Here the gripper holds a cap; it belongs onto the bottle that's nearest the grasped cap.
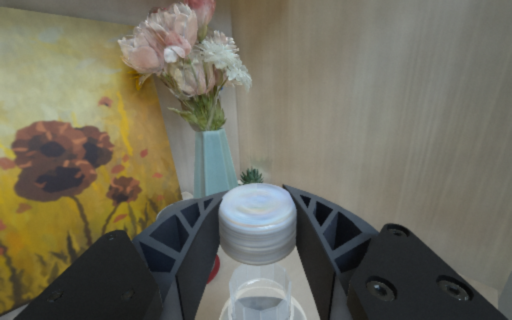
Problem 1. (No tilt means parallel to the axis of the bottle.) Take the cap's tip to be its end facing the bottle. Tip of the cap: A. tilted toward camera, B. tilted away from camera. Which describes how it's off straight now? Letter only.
B

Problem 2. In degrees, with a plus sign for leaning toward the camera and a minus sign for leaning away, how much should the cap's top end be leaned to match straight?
-4.0°

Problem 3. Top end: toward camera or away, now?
toward

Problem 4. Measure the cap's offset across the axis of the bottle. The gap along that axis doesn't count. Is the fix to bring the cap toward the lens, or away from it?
Toward the lens, 2.7 mm.
